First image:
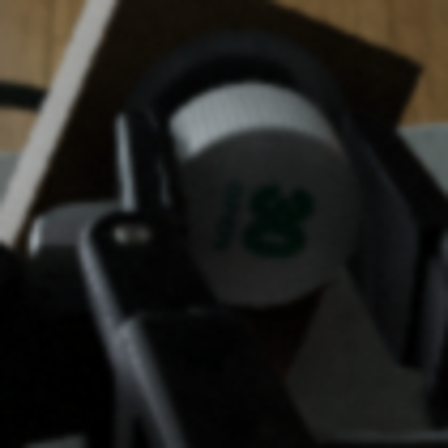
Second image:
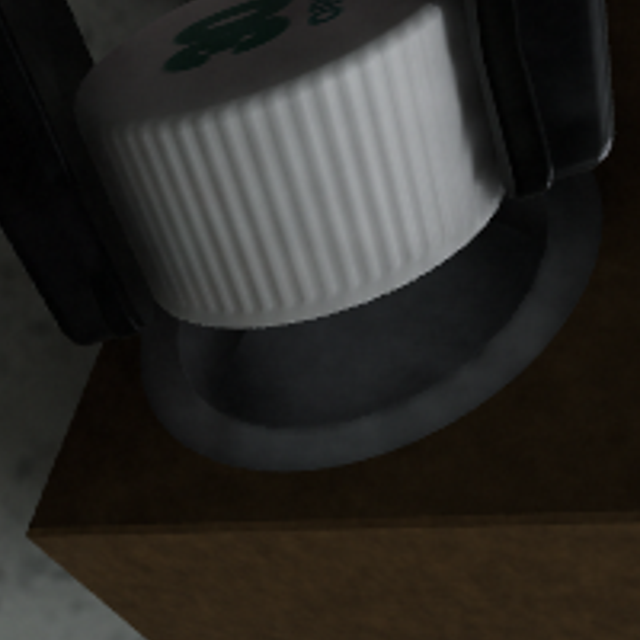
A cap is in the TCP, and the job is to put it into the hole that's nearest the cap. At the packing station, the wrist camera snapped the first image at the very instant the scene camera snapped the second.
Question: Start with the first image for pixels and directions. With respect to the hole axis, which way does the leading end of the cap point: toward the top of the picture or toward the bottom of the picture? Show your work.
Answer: Leading end at [245, 171]
10 mm back along its center line: [255, 201]
If it were straight, that would be at [265, 189]
The difference has a component of 11.6 px toward the bottom of the picture
At about 6.48 px/mm, that's 11.6 / 6.48 = 1.8 mm
Its rear end leans asin(1.8 / 10) = 10° that way, so its leading end points toward the top of the picture
Answer: Up
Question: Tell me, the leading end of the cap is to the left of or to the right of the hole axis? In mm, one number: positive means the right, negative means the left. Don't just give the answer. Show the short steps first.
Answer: Leading end at [245, 171], hole at [235, 152]
Gap along the axis ≈ 4.6 mm
Pushed straight in, it lands at [237, 163]
Its miss has a component of 2.2 px to the right
Scale that way ≈ 6.01 px/mm
Offset = 2.2 / 6.01 = 0.4 mm
Answer: 0.4
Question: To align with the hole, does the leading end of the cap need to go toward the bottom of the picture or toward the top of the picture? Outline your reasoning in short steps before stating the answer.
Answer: Leading end at [245, 171], hole at [235, 152]
Gap along the axis ≈ 4.6 mm
Pushed straight in, it lands at [237, 163]
Its miss has a component of 11.7 px toward the bottom of the picture
Scale that way ≈ 6.0 px/mm
Offset = 11.7 / 6.0 = 2.0 mm
Answer: Up
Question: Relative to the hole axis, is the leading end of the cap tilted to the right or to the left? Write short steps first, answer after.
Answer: Leading end at [245, 171]
10 mm back along its center line: [255, 201]
If it were straight, that would be at [265, 189]
The difference has a component of 8.8 px to the left
At about 6.5 px/mm, that's 8.8 / 6.5 = 1.4 mm
Its rear end leans asin(1.4 / 10) = 8° that way, so its leading end points to the right
Answer: Right
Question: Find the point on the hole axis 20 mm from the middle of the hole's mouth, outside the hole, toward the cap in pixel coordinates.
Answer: [275, 187]
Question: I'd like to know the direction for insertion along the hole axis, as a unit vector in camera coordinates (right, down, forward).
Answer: [-0.18, -0.14, 0.97]
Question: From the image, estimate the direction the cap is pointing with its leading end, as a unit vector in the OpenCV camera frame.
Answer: [-0.04, -0.32, 0.95]
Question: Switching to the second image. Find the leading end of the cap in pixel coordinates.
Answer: [319, 219]
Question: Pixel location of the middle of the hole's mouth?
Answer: [348, 271]
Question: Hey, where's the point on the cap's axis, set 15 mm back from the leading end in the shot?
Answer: [262, 32]
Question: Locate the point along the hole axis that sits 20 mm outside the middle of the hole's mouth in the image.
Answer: [244, 64]
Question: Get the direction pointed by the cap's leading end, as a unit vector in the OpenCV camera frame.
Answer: [0.33, 0.70, 0.63]
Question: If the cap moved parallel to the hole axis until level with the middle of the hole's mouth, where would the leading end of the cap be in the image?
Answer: [339, 259]
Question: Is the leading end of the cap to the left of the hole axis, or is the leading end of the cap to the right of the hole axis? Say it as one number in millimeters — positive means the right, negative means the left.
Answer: -0.2
